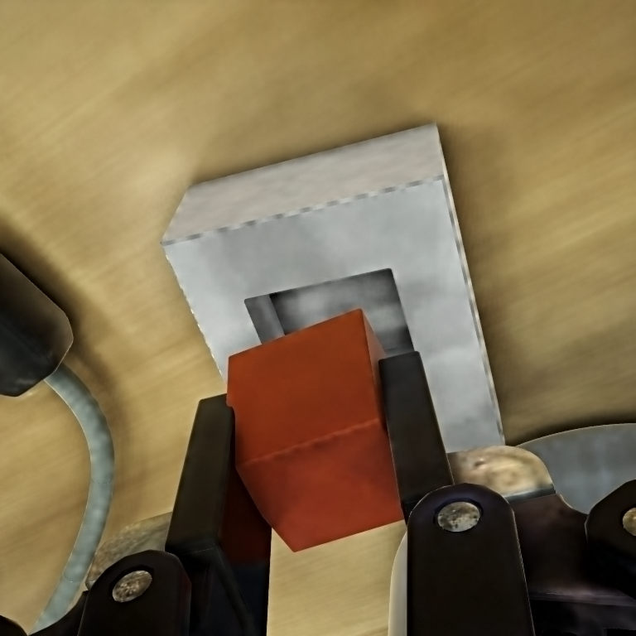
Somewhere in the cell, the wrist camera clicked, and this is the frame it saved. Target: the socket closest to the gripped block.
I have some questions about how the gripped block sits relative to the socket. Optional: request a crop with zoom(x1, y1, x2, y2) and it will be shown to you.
zoom(120, 110, 500, 490)
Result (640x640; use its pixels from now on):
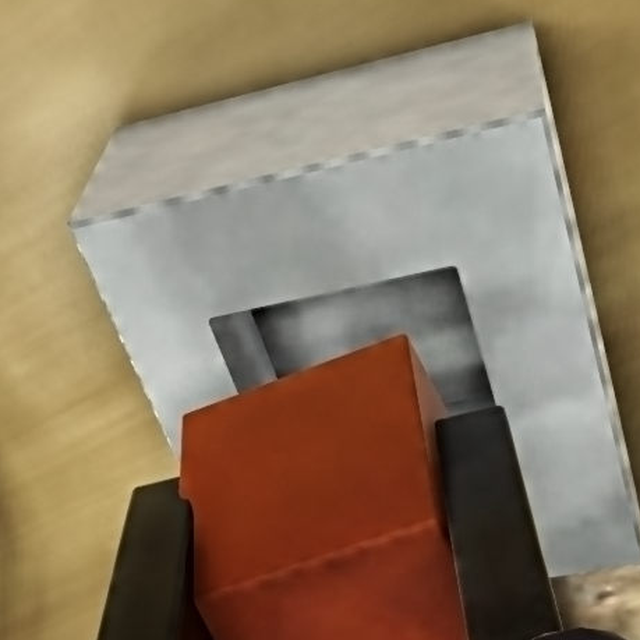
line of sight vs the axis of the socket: 36.4°
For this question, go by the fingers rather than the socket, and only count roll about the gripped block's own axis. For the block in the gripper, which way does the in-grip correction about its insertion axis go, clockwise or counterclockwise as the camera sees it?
clockwise
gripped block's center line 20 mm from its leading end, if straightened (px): [324, 582]
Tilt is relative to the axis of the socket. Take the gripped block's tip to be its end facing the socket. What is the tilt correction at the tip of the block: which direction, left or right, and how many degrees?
Right, 8.4°
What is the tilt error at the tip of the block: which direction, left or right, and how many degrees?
Left, 8.4°
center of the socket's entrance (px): [364, 395]
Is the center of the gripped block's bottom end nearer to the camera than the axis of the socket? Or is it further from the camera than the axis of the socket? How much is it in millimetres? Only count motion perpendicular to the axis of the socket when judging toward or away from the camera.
further, 0.3 mm
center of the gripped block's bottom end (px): [339, 450]
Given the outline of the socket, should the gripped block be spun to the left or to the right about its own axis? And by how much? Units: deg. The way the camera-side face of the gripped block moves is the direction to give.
right, 6.7°
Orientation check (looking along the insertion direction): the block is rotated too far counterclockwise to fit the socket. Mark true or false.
True
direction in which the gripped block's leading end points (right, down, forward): [-0.06, -0.65, 0.76]
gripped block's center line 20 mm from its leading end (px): [353, 598]
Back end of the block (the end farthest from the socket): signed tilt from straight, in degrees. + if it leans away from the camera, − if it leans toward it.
5.6°
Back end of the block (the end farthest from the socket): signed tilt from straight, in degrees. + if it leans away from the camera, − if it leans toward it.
5.6°
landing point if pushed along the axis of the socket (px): [346, 395]
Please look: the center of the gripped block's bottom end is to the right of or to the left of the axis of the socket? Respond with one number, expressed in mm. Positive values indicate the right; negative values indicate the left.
-2.1
